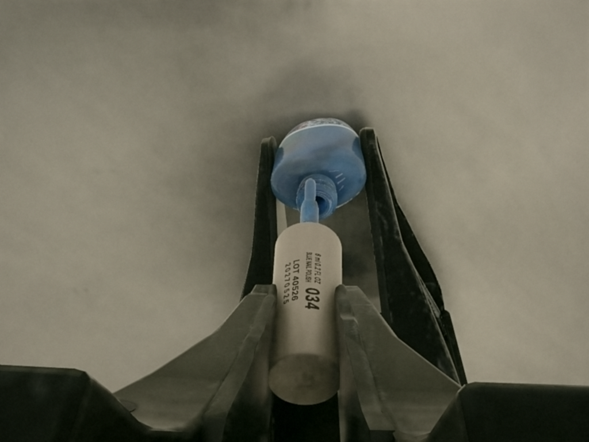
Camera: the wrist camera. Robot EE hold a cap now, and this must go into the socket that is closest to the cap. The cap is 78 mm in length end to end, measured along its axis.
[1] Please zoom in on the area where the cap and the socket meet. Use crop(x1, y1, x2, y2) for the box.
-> crop(230, 110, 390, 270)
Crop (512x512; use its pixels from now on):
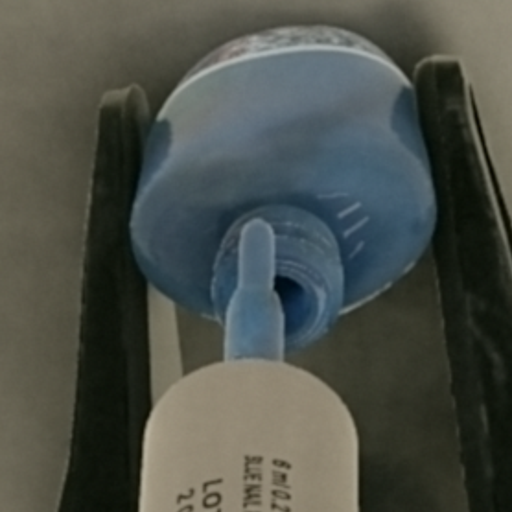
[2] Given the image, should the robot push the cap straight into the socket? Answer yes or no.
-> No. Tilt the cap's rear end 5.8 degrees closer to the camera, pivoting on its leading end. Shift the cap 2.2 mm right and 9.8 mm farther from the camera. Then push it straight in.
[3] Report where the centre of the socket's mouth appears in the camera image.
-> (276, 306)
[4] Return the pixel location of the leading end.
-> (257, 225)
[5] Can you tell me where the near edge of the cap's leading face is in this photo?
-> (258, 212)
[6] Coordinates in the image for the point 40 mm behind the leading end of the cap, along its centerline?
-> (249, 490)
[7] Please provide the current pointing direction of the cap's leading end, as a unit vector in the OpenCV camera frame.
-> [0.04, -0.56, 0.83]
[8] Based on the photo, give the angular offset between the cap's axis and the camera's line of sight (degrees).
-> 30.3 degrees
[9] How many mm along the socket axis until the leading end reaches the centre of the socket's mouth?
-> 3.3 mm
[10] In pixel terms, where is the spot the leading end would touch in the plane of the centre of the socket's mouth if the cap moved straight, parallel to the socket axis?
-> (258, 210)
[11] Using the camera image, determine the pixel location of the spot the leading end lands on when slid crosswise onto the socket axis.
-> (275, 321)
